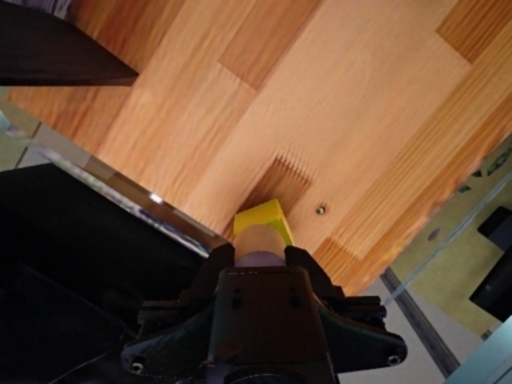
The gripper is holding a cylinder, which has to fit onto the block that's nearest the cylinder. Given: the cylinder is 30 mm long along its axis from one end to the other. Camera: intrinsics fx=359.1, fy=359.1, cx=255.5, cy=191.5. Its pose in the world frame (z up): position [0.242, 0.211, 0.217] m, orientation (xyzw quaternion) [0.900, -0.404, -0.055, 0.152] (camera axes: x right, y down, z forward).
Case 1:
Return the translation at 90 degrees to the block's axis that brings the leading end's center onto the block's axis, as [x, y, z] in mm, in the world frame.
[1.3, -4.3, 0.0]
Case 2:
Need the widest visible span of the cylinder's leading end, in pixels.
52
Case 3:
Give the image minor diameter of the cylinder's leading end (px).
45
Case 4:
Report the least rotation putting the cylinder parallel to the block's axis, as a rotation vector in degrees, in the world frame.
[-1, 2, 0]
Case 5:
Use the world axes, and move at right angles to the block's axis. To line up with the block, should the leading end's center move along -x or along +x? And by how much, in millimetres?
1 mm +x
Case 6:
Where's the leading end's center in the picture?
(258,246)
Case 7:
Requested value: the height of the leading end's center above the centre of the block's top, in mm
6
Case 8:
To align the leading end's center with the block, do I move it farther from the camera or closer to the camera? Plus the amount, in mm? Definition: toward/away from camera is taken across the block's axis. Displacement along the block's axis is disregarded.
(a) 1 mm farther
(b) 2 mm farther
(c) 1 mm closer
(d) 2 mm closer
b
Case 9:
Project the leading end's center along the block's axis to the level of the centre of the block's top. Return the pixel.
(258,242)
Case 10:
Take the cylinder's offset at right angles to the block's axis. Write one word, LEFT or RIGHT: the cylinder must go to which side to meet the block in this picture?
RIGHT
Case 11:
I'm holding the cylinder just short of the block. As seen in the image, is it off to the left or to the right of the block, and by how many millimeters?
To the left, 4 mm
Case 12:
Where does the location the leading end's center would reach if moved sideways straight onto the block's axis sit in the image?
(266,249)
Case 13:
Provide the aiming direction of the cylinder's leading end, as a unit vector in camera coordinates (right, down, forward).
[-0.01, -0.35, 0.94]
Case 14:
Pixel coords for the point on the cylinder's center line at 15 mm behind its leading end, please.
(259,261)
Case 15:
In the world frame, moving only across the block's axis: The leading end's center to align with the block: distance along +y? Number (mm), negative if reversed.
-4
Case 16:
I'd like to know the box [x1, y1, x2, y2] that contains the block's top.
[232, 215, 297, 273]
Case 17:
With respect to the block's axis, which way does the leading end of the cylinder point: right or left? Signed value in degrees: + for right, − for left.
1
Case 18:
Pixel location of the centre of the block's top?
(265,245)
